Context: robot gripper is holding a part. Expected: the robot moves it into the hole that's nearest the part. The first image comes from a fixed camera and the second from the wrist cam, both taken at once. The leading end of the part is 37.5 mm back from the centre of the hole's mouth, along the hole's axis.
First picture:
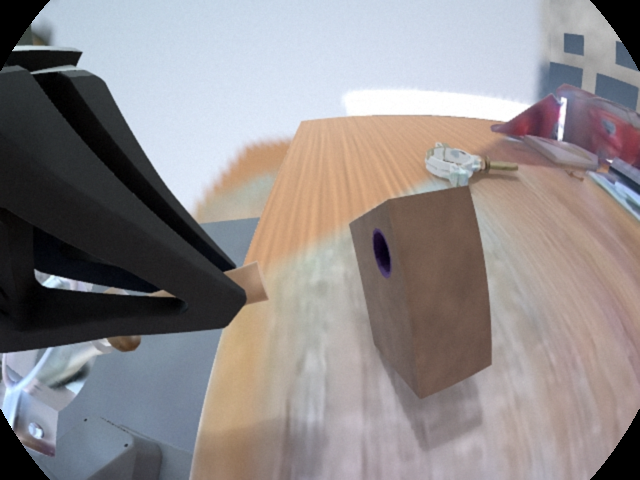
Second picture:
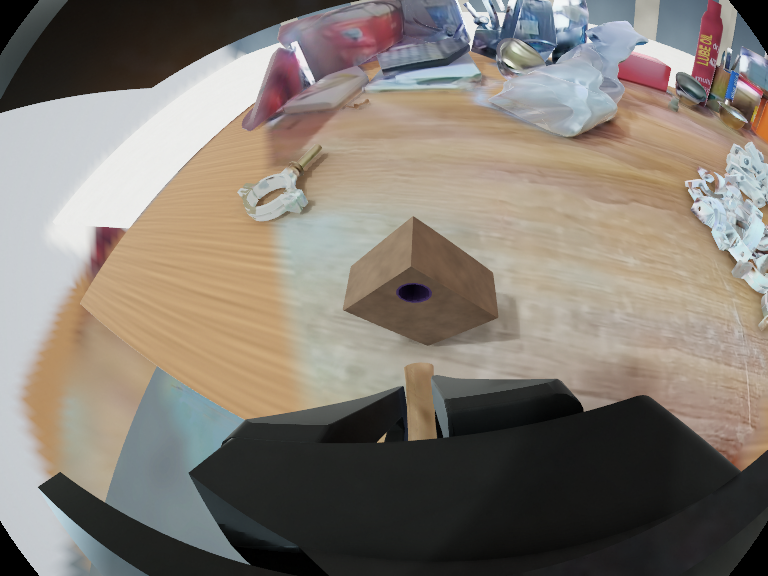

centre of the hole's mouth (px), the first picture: (381, 253)
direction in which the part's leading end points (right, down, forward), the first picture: [0.94, -0.29, 0.17]
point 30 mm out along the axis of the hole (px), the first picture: (289, 274)
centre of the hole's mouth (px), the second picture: (414, 293)
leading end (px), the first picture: (263, 280)
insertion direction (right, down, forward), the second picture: [0.09, -0.83, 0.55]
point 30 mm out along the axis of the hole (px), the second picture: (410, 354)
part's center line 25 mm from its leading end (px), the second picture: (422, 430)
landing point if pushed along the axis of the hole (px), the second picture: (421, 288)

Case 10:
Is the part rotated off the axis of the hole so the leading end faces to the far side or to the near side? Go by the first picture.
far side

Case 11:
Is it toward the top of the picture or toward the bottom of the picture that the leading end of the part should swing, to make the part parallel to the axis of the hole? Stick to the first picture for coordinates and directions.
down

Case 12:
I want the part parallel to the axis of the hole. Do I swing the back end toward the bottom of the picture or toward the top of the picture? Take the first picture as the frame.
up
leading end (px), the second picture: (418, 367)

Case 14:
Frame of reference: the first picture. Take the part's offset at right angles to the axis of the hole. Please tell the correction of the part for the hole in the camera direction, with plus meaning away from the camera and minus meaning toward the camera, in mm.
+5.8 mm

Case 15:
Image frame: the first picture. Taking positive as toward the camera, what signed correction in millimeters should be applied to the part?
-5.8 mm
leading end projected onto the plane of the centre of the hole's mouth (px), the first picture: (387, 252)
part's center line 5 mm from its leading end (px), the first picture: (247, 285)
